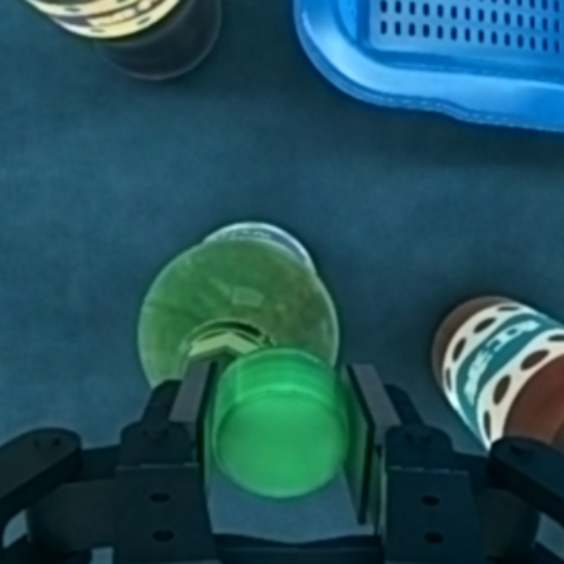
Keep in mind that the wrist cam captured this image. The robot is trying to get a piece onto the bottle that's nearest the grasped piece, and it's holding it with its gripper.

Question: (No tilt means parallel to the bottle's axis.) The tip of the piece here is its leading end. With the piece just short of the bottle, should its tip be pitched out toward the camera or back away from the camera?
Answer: Back away from the camera

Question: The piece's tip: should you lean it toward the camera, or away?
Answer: away

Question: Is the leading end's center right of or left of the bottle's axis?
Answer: Right

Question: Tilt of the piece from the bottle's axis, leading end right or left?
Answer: Left

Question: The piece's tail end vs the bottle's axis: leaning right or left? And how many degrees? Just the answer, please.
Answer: 2 deg right
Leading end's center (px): [280, 402]
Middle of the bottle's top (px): [222, 395]
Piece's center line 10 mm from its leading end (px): [280, 425]
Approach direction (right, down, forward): [0.01, -0.15, 0.99]
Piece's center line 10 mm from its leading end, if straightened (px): [280, 416]
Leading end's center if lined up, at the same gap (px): [220, 401]
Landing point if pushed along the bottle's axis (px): [280, 396]
